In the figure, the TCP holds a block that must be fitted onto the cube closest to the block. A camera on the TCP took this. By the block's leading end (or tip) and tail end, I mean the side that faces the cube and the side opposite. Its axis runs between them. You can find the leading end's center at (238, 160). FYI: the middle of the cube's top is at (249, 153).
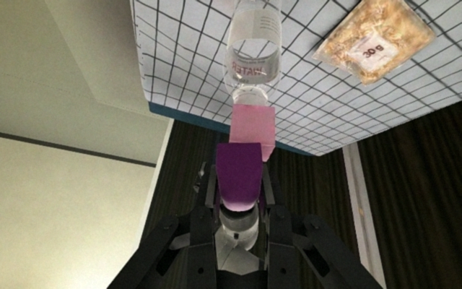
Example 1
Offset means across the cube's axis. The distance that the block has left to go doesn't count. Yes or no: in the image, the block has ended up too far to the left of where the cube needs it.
Yes
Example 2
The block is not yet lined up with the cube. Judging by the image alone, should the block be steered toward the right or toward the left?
Toward the right
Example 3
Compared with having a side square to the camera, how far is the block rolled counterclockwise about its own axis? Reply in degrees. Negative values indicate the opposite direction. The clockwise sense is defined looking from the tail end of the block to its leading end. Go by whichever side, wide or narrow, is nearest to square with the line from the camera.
-0.8
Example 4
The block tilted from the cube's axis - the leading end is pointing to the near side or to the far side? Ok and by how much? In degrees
Far side, 4.3°
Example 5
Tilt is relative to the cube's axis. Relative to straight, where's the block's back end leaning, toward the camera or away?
It's leaning toward the camera.
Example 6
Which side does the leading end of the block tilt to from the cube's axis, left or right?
Left
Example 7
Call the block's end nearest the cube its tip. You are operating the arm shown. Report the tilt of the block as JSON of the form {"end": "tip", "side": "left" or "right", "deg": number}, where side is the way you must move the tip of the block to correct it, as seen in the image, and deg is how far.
{"end": "tip", "side": "right", "deg": 6.6}
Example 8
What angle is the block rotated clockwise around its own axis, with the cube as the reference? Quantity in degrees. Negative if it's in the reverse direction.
-1.4
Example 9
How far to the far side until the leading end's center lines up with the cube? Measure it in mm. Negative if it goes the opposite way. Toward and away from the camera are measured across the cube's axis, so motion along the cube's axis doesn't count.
-8.1
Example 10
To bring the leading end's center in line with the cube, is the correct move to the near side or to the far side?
Near side
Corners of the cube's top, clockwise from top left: (228, 141), (275, 146), (267, 162), (229, 158)
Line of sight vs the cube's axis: 68.4°
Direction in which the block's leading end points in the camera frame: [0.00, -0.88, 0.48]
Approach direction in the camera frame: [0.11, -0.91, 0.40]
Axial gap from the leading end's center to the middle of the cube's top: 4.2 mm
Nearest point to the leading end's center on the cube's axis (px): (249, 158)
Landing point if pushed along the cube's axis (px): (239, 155)
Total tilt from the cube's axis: 7.9°
